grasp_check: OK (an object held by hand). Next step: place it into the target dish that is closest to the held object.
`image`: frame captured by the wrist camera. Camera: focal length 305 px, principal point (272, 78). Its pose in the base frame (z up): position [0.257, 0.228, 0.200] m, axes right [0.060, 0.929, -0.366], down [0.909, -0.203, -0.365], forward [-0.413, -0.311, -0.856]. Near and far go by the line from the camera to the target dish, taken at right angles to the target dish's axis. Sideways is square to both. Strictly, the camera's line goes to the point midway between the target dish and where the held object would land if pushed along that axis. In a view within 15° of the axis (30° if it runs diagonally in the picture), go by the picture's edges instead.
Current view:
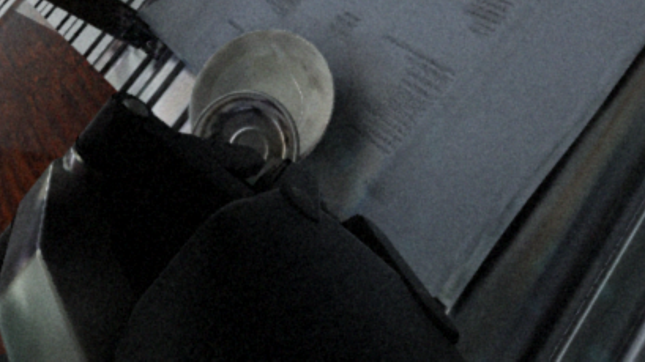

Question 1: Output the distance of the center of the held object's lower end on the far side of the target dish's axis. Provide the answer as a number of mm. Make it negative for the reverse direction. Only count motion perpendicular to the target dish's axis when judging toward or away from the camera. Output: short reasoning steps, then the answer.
Leading end at (250, 150), target dish at (255, 96)
Gap along the axis ≈ 4.2 mm
Pushed straight in, it lands at (253, 151)
Its miss has a component of 25.2 px nearer to the camera
Scale that way ≈ 1.42 px/mm
Offset = 25.2 / 1.42 = 17.7 mm
Final answer: -17.7
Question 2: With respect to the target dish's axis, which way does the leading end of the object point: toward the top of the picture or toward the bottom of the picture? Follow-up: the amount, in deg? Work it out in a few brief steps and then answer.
Leading end at (250, 150)
10 mm back along its center line: (243, 148)
If it were straight, that would be at (242, 147)
The difference has a component of 0.2 px toward the bottom of the picture
At about 1.86 px/mm, that's 0.2 / 1.86 = 0.1 mm
Its back end leans asin(0.1 / 10) = 1° that way, so its leading end points toward the top of the picture
Final answer: up, 1 degree
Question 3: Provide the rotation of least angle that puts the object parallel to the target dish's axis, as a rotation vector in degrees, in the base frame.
[5, -4, 0]
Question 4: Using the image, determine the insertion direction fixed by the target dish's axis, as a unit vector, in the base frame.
[0.00, 0.00, -1.00]
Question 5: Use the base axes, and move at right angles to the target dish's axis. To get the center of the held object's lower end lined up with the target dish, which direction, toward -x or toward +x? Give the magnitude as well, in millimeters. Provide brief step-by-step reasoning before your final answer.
Move toward the bottom of the picture ≈ -29.3 mm, along [0.81, -0.58, 0.00]
Move further from the camera ≈ 17.7 mm, along [-0.58, -0.81, 0.00]
x: -29.3 × 0.81 + 17.7 × -0.58 = -34.0 mm
Final answer: -x, 34.0 mm
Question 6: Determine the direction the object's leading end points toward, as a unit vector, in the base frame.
[-0.07, -0.08, -0.99]
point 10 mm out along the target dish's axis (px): (248, 91)
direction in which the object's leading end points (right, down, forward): [0.29, 0.32, 0.90]
